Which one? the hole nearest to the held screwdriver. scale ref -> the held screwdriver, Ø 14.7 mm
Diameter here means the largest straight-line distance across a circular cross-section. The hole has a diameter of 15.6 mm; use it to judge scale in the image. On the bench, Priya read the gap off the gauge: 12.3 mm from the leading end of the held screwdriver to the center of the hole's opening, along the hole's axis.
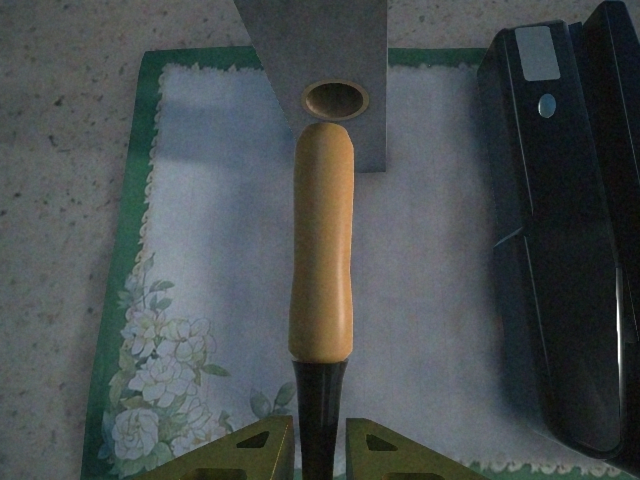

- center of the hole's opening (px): (334, 101)
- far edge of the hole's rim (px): (333, 117)
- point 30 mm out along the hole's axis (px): (332, 205)
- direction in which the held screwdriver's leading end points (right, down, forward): [0.02, -0.99, 0.16]
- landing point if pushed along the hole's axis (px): (325, 86)
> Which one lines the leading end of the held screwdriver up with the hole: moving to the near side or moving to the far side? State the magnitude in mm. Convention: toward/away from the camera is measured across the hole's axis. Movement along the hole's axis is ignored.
far side, 6 mm
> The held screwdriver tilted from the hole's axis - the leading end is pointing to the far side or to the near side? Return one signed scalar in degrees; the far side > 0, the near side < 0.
-5
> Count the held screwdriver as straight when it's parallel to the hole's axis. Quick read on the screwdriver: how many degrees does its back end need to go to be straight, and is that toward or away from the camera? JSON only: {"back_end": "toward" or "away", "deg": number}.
{"back_end": "toward", "deg": 5}
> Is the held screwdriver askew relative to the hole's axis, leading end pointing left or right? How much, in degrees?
left, 1°
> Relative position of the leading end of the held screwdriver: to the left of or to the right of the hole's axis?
left
